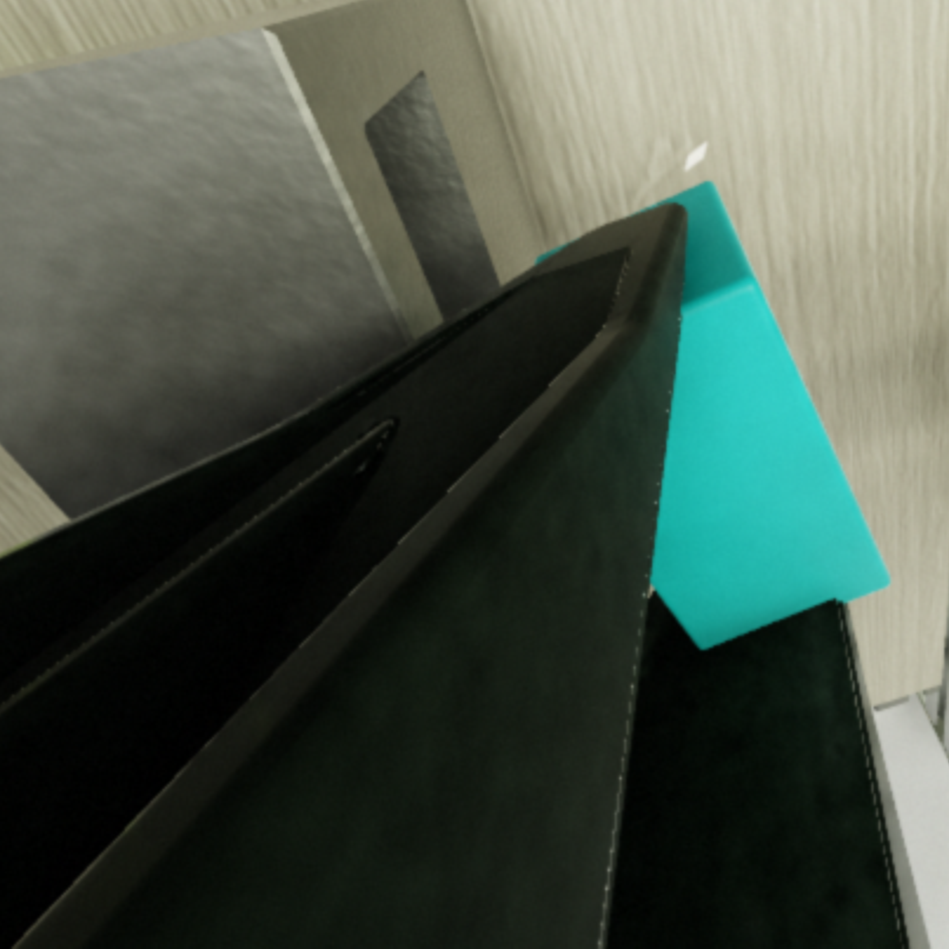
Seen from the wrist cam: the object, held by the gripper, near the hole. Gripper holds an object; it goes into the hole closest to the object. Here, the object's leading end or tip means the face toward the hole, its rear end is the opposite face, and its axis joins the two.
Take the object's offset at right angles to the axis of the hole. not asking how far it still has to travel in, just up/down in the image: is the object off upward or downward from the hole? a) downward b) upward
a
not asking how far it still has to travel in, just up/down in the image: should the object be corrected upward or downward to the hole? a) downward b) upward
b
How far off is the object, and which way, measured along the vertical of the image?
28.8 mm toward the bottom
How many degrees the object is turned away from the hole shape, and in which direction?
1.6° clockwise
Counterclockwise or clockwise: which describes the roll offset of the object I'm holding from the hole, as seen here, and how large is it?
Clockwise, 1.6°.
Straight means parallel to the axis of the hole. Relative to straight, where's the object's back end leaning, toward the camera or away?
It's leaning toward the camera.
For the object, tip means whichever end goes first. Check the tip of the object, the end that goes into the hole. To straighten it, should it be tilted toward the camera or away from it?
Toward the camera
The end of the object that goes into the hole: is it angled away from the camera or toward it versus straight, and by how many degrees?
Away from the camera, 12.1°
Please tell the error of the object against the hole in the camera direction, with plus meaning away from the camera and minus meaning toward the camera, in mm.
-5.0 mm
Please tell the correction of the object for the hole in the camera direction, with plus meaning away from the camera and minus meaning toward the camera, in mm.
+5.0 mm
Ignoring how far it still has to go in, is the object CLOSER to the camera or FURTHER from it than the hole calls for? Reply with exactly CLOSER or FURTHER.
CLOSER
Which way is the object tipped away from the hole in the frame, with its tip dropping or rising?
dropping
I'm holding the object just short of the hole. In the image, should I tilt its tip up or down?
Up
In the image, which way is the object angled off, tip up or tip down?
Tip down
